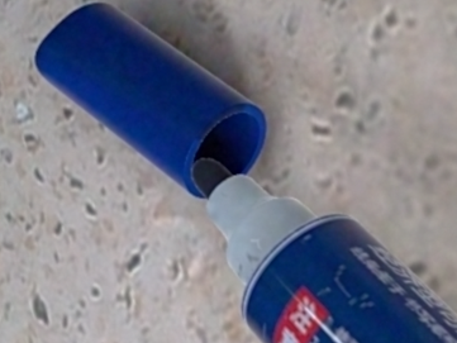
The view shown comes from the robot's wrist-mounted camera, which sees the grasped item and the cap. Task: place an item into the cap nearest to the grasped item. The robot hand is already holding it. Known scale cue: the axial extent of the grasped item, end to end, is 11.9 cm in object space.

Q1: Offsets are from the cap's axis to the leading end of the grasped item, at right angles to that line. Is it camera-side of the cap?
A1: Yes.
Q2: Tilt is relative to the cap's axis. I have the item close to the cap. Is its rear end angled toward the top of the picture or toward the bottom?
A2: Bottom
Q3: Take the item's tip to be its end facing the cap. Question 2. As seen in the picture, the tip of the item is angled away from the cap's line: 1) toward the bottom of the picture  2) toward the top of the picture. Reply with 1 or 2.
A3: 2
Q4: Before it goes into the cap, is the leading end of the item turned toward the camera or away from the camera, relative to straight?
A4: away
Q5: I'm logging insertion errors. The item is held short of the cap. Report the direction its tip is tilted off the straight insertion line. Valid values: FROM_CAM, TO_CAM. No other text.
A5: FROM_CAM
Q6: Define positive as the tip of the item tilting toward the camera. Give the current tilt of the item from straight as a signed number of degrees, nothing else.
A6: -5
